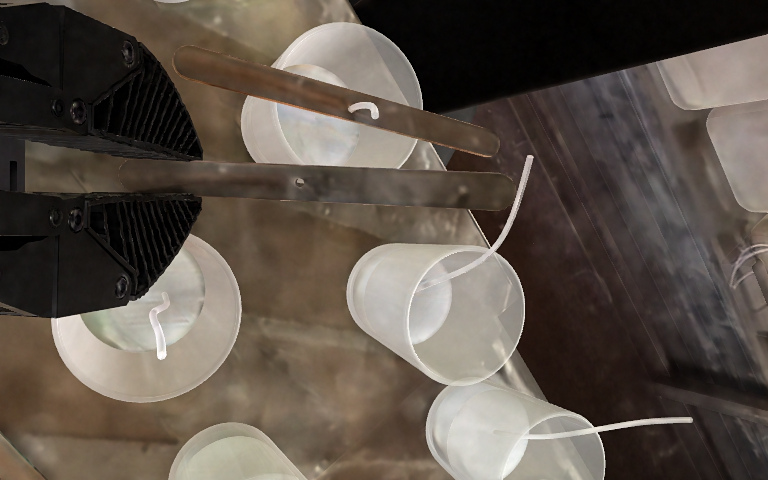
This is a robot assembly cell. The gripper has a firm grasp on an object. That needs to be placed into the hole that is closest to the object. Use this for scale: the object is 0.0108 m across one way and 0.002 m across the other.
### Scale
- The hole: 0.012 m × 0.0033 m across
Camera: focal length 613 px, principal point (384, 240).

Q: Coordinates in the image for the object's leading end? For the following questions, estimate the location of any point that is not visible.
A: (119, 175)
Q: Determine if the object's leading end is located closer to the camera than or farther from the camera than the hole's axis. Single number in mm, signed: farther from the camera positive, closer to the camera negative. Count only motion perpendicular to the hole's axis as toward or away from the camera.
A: 0
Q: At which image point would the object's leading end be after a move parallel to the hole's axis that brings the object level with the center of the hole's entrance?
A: (14, 172)
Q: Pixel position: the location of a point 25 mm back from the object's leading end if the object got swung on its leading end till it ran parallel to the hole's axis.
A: (198, 177)
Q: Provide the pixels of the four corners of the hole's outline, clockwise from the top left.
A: (9, 160), (17, 161), (16, 199), (9, 199)
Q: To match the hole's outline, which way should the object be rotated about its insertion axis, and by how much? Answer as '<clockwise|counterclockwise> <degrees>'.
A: clockwise 10
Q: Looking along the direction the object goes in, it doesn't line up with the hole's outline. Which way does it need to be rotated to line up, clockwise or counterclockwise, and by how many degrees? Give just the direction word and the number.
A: clockwise 10
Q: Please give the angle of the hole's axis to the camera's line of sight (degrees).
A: 53
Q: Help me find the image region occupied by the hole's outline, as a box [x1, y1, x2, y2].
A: [9, 160, 17, 199]
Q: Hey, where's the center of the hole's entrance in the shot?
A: (13, 180)
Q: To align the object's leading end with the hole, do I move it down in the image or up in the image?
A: down
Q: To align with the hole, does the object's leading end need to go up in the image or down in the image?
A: down
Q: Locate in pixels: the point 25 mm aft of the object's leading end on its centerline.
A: (197, 178)
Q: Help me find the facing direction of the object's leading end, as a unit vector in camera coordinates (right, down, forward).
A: [-0.99, -0.05, 0.11]
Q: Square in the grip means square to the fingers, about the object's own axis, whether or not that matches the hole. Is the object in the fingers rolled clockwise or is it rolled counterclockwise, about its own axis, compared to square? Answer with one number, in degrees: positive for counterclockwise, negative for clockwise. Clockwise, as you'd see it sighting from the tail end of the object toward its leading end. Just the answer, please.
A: +9
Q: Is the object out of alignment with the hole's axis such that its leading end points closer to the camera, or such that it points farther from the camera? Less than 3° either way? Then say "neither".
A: neither
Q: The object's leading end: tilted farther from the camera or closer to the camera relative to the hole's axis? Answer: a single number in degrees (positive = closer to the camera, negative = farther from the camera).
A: -1
